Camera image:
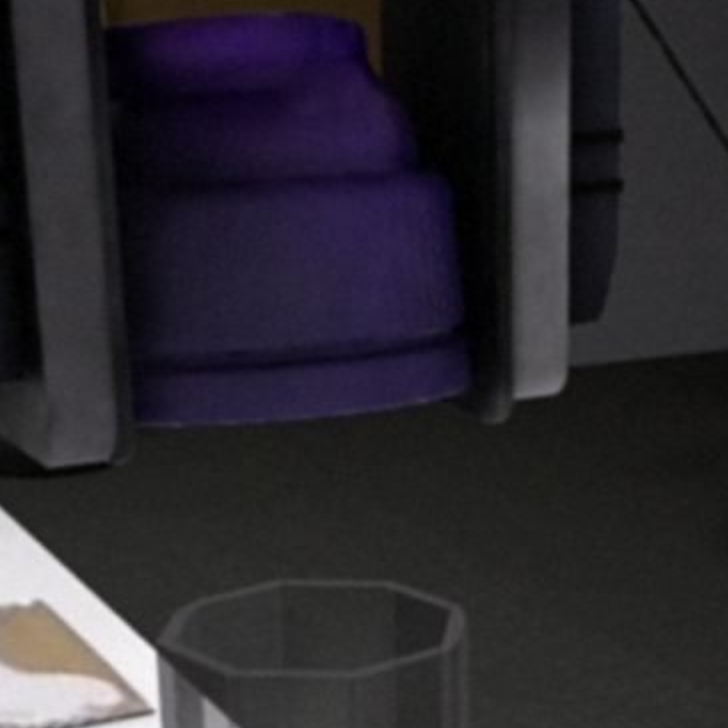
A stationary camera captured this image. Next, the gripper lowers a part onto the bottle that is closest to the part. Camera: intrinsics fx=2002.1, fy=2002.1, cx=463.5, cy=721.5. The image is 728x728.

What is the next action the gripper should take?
Swing the part's rear end 3° right and 7° toward the camera, pivoting on its bottom. Shift the part 3 mm right and 1 mm away from the camera. Then slide it straight on.
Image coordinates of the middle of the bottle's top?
(313, 624)
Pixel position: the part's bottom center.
(271, 400)
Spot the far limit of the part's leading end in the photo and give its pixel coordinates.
(273, 382)
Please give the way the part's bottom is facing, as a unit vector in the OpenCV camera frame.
[0.07, 0.96, 0.26]
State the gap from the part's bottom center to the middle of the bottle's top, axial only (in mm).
19 mm
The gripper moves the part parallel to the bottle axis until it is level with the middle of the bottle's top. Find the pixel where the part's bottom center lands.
(280, 631)
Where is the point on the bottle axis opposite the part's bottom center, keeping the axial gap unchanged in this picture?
(305, 396)
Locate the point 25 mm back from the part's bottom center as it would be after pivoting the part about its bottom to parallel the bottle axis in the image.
(257, 73)
